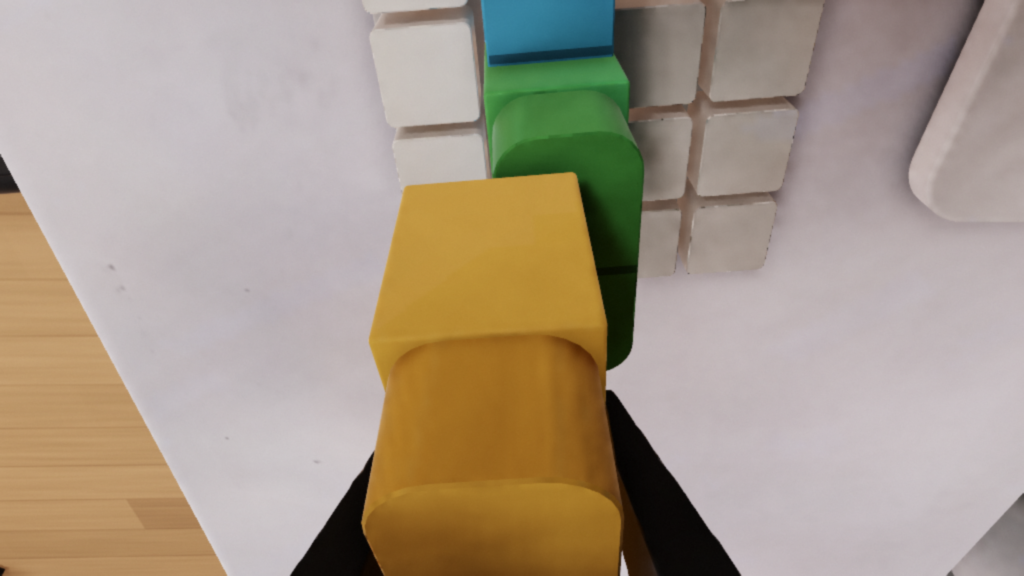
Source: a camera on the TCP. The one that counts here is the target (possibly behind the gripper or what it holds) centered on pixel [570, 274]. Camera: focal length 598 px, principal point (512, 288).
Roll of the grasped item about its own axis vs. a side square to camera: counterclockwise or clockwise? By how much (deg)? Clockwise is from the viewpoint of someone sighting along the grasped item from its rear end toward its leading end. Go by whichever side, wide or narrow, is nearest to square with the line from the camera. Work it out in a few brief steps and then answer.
Across its leading end, its midline runs from (433, 318) to (578, 307)
Square to the camera, that would run from (432, 313) to (578, 312)
So it's rolled about 5° counterclockwise
Final answer: 5° counterclockwise

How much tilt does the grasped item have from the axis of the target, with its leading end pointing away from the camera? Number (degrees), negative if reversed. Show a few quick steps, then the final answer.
If it were straight, the grasped item would be seen about 40° from end-on
It's seen about 42° from end-on
Its rear end leans 42 - 40 = 2° farther from the camera, so its leading end points closer to the camera
Final answer: -2

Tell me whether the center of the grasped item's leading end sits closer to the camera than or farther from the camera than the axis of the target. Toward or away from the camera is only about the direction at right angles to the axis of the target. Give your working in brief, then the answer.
Leading end at (505, 312), target at (570, 274)
Gap along the axis ≈ 4.8 mm
Pushed straight on, it lands at (505, 298)
Its miss has a component of 17.1 px farther from the camera
Scale that way ≈ 3.86 px/mm
Offset = 17.1 / 3.86 = 4.4 mm
Final answer: farther
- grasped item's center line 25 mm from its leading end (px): (506, 412)
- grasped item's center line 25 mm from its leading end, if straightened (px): (508, 408)
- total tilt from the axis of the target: 2°
